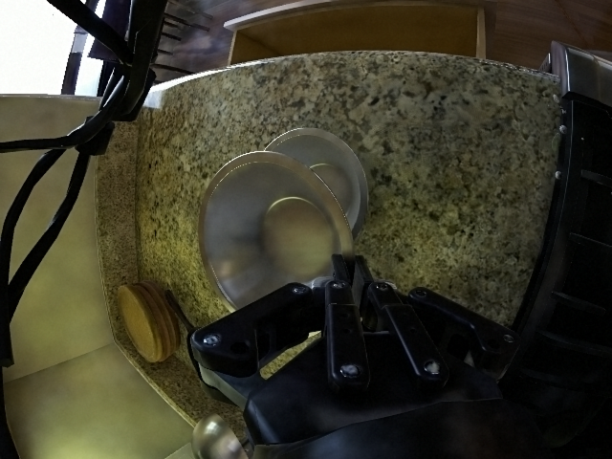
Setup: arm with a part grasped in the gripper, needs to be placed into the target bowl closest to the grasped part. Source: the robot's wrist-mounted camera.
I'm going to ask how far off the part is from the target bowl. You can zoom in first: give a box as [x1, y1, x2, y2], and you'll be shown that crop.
[220, 90, 520, 390]
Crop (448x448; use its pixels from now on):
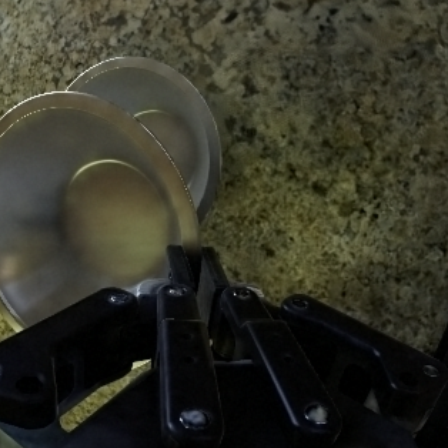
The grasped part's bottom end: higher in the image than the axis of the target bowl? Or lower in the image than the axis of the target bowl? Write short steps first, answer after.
Leading end at (113, 222), target bowl at (121, 158)
Gap along the axis ≈ 46.5 mm
Pushed straight in, it lands at (151, 209)
Its miss has a component of 56.1 px down in the image
Scale that way ≈ 1.49 px/mm
Offset = 56.1 / 1.49 = 37.7 mm
Final answer: lower
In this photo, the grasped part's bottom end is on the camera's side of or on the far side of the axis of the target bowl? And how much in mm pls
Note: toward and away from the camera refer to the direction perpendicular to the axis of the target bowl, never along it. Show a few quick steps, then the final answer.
Leading end at (113, 222), target bowl at (121, 158)
Gap along the axis ≈ 46.5 mm
Pushed straight in, it lands at (151, 209)
Its miss has a component of 20.0 px towards the camera
Scale that way ≈ 1.29 px/mm
Offset = 20.0 / 1.29 = 15.5 mm
Final answer: 15.5 mm to the camera's side
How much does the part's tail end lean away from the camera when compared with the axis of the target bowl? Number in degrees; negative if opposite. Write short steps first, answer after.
If it were straight, the part would be seen about 35° from end-on
It's seen about 35° from end-on
Its tail end leans 35 - 35 = 0°
Final answer: 0
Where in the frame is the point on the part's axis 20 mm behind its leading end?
(93, 229)
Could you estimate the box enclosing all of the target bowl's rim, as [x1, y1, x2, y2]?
[51, 66, 209, 249]
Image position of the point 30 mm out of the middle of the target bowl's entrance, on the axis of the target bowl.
(96, 160)
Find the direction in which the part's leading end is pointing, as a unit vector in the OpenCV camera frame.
[0.50, -0.17, 0.85]
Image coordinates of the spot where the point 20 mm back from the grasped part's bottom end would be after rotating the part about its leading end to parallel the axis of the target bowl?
(93, 228)
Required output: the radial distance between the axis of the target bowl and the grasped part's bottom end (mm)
40.7
